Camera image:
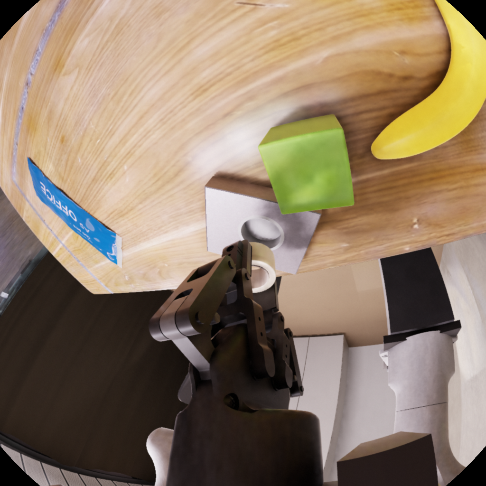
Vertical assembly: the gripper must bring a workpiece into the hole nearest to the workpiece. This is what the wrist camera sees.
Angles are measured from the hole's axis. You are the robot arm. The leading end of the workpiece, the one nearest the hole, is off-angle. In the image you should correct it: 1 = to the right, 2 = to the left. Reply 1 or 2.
1
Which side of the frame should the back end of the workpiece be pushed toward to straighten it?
Left
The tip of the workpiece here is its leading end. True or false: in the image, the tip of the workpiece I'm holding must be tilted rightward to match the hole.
True
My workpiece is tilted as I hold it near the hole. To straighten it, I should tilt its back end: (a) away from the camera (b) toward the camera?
a
